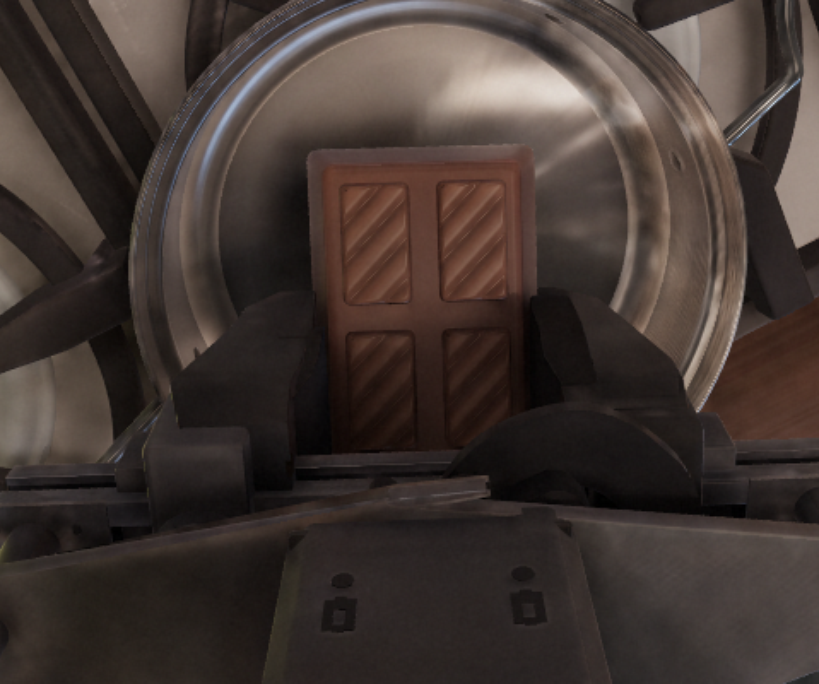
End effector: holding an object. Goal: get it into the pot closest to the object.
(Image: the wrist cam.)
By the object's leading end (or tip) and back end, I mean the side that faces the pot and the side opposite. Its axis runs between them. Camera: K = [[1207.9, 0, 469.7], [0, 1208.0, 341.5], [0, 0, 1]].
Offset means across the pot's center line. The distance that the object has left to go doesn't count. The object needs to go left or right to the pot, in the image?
Right

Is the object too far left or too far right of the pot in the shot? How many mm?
Left, 8 mm

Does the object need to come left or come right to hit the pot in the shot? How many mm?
Right, 8 mm

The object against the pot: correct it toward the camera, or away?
toward the camera

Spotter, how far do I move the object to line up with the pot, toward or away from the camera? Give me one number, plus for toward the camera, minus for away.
+8 mm

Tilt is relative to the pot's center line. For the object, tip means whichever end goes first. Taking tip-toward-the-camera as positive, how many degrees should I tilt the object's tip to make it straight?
14 degrees

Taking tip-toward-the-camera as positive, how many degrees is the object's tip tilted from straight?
-14 degrees

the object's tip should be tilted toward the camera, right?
yes

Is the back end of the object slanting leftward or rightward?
It slants leftward.

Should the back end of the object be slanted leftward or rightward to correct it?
It should be slanted rightward.

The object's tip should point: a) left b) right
a
